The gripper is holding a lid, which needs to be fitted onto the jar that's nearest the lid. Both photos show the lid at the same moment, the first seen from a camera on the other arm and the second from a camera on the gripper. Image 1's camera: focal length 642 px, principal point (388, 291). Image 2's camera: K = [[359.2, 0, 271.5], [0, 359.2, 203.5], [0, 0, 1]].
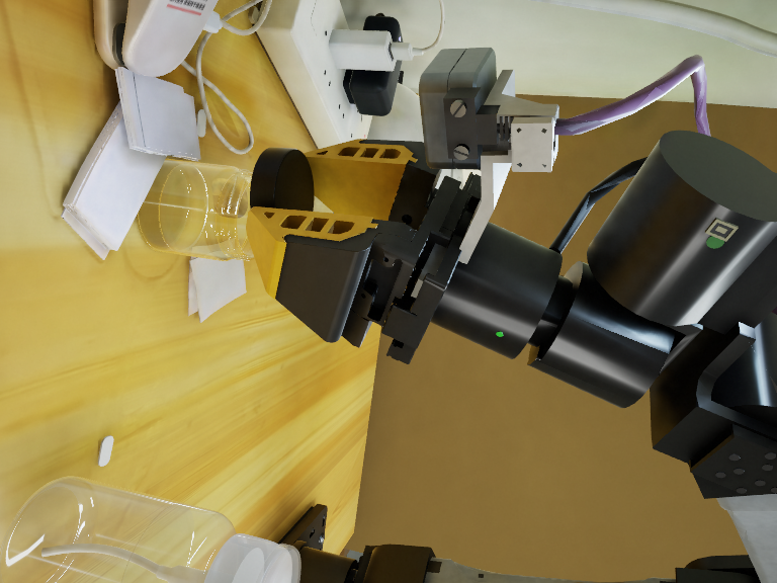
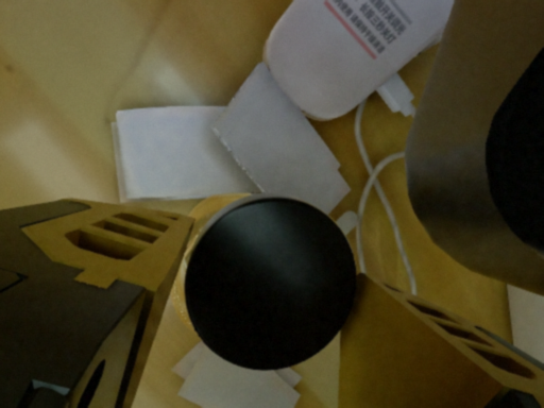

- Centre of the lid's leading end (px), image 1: (271, 197)
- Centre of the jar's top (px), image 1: (255, 217)
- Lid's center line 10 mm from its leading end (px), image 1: (289, 198)
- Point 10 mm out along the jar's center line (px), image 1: (273, 220)
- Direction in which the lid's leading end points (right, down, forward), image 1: [-0.96, -0.11, 0.27]
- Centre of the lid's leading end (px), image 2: (267, 271)
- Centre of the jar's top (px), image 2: (238, 286)
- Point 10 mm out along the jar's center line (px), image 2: (240, 299)
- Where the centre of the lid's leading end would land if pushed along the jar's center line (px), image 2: (264, 263)
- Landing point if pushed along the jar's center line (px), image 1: (257, 195)

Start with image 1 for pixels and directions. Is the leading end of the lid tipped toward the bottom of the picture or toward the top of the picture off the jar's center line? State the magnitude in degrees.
Down, 3 degrees

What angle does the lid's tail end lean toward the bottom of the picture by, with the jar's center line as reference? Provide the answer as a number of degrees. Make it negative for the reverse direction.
-3

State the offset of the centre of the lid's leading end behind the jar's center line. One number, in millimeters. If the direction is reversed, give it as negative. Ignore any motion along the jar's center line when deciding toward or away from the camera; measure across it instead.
-1.0

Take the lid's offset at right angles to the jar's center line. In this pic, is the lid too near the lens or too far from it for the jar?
Too near

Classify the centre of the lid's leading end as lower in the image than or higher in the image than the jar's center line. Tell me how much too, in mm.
Higher, 11.5 mm

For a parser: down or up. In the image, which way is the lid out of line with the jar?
up

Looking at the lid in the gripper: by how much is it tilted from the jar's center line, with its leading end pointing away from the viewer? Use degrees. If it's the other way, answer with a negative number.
2

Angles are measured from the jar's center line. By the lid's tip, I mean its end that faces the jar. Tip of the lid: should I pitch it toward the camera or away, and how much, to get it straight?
Toward, 2°

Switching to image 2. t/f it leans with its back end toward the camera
true

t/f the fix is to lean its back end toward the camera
false

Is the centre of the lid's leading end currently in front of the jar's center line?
Yes

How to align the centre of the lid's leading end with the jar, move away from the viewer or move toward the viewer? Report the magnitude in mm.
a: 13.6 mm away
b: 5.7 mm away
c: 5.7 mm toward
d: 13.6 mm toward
b
